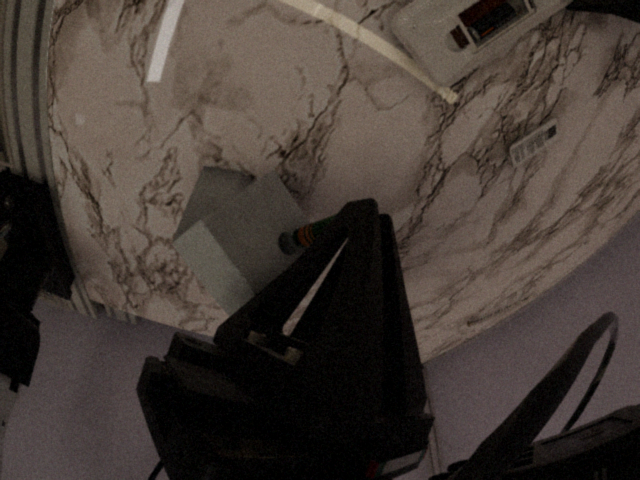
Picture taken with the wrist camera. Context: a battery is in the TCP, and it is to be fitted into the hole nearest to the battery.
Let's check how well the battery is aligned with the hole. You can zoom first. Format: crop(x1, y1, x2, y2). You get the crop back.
crop(240, 190, 340, 290)
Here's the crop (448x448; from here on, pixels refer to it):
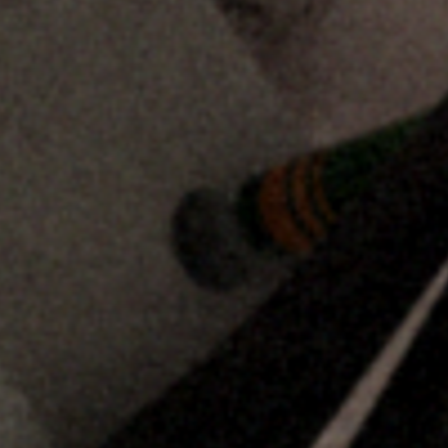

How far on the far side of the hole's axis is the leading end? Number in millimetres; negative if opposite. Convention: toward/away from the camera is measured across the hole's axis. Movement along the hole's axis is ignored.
7

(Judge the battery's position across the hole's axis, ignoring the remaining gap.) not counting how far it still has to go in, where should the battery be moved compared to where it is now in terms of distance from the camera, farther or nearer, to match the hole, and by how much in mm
nearer, 7 mm

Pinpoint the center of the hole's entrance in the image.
[214, 239]

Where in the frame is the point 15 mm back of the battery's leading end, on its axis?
[356, 186]

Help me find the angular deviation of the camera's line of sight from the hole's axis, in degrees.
42°

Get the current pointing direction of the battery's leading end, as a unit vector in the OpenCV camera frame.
[-0.72, 0.23, 0.65]

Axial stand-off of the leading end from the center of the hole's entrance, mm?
1 mm

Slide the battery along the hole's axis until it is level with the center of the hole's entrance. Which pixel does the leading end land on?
[254, 222]
